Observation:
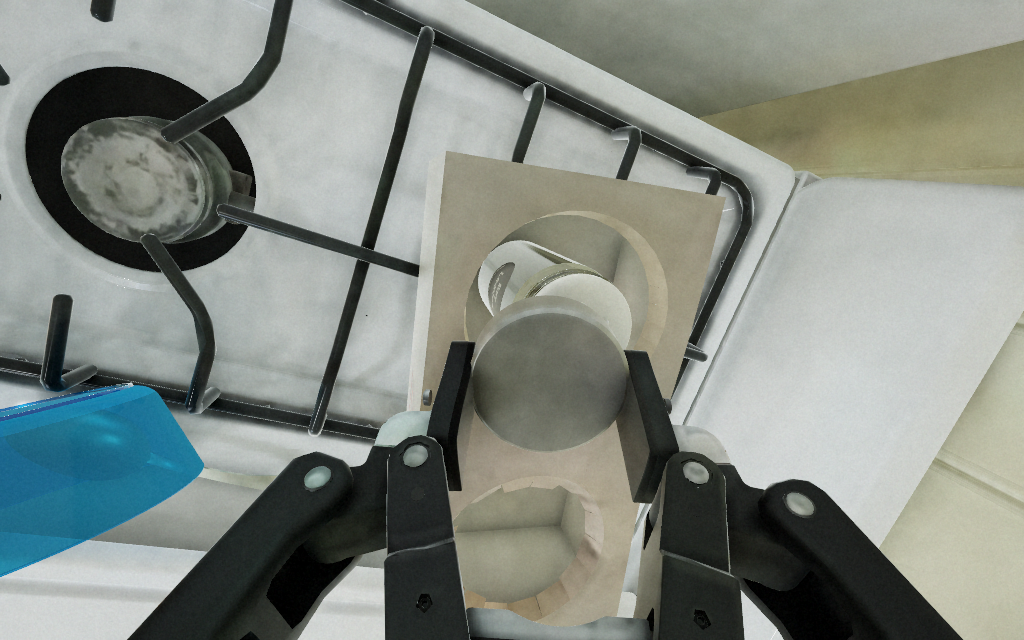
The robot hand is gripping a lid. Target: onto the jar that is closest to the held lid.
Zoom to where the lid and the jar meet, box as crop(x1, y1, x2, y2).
crop(270, 200, 610, 540)
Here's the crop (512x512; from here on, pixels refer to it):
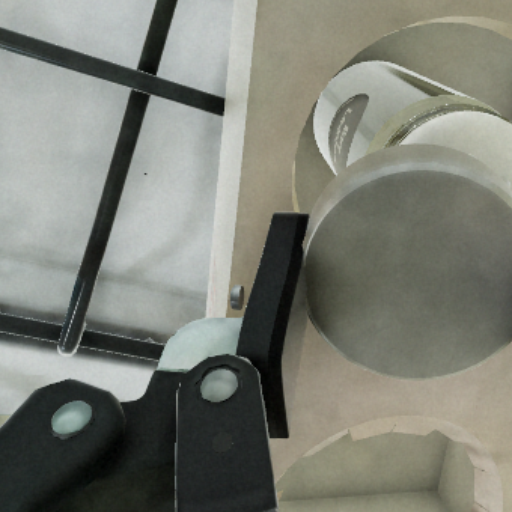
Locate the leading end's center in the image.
(415, 249)
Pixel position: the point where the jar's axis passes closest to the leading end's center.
(493, 222)
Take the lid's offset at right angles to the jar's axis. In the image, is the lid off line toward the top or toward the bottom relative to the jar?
Toward the bottom
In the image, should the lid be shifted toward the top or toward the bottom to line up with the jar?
Toward the top
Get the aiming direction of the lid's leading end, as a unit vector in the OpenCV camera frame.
[0.01, -0.33, 0.95]
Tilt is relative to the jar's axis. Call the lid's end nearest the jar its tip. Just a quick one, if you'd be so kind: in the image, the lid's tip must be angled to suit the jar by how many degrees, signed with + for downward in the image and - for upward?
+2°
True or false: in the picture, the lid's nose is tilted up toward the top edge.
True
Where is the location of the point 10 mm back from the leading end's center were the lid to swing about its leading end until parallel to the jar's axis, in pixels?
(431, 269)
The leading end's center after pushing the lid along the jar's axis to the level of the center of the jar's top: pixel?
(395, 224)
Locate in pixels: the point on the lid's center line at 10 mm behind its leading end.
(418, 272)
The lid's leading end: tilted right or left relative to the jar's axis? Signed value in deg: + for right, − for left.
14
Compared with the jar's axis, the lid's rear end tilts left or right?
Left
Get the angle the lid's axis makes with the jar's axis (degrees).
14°
